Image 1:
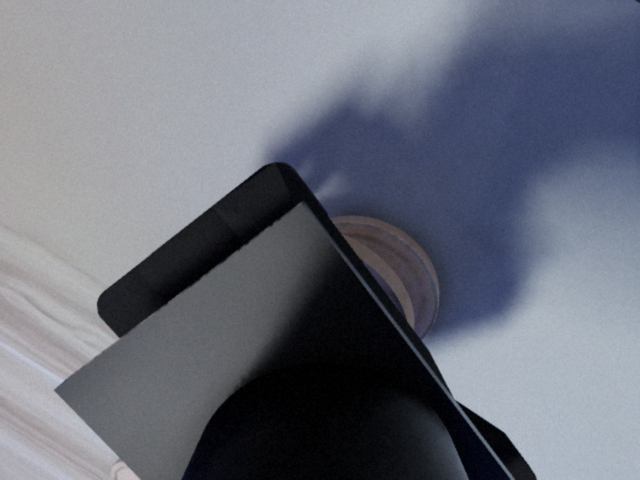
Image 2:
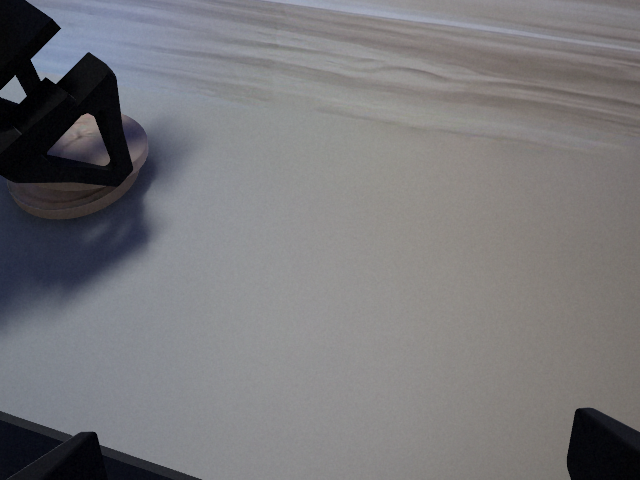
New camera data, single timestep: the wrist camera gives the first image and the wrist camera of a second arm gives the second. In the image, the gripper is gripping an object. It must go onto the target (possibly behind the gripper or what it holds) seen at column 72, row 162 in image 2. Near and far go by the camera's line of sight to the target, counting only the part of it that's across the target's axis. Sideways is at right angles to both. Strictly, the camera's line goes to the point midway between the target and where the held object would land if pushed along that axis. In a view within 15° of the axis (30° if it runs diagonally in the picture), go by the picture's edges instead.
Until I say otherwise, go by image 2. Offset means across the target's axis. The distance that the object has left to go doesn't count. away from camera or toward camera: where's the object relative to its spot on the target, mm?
toward camera, 5.7 mm
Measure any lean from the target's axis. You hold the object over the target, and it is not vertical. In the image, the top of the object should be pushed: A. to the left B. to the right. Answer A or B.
A
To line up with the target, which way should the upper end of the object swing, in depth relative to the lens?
Toward the lens
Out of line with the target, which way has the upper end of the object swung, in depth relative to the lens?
Away from the lens
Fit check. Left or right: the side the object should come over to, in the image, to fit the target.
Left
